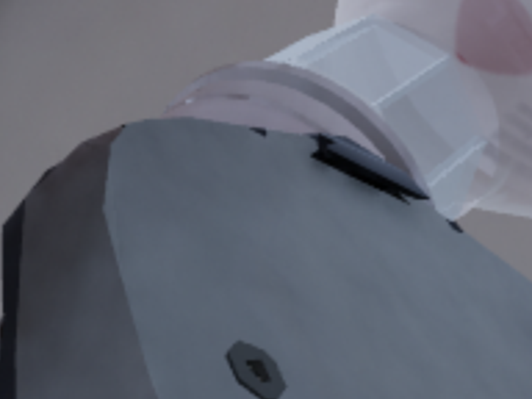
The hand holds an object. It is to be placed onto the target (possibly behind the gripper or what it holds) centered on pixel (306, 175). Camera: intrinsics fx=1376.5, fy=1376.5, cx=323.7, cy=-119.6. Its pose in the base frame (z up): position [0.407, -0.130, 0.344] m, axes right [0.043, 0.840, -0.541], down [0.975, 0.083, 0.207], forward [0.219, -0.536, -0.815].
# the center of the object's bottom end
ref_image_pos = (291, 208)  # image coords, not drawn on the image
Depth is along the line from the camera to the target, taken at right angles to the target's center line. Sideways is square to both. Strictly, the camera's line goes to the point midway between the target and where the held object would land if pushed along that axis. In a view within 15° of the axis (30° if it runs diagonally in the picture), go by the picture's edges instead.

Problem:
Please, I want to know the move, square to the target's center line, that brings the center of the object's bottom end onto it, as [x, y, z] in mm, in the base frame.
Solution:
[-0.1, -2.9, 0.0]
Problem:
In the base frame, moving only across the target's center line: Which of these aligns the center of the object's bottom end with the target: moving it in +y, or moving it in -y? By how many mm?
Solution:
-y, 3 mm
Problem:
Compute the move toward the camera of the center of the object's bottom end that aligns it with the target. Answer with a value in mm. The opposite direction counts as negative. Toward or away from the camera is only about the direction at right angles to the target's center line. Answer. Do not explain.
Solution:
-2
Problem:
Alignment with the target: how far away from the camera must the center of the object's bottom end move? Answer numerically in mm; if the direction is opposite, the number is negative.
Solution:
+2
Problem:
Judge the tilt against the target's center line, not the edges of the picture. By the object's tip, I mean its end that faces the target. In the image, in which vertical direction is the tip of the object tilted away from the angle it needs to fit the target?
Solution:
Up
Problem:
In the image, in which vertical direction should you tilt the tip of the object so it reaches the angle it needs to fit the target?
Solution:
Down
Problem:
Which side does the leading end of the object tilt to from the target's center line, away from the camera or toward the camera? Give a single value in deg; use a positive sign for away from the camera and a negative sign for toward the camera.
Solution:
+1
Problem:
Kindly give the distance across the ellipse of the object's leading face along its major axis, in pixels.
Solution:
325 px
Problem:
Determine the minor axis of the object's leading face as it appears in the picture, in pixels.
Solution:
241 px
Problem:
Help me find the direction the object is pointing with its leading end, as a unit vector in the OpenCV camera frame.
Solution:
[0.45, -0.30, 0.84]
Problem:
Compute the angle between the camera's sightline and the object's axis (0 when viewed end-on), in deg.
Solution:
43°
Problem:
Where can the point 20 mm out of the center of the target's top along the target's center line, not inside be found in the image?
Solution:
(193, 253)
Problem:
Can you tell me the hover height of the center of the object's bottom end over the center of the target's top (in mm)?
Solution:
7 mm
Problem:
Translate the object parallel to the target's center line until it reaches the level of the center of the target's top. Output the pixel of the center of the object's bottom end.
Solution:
(328, 181)
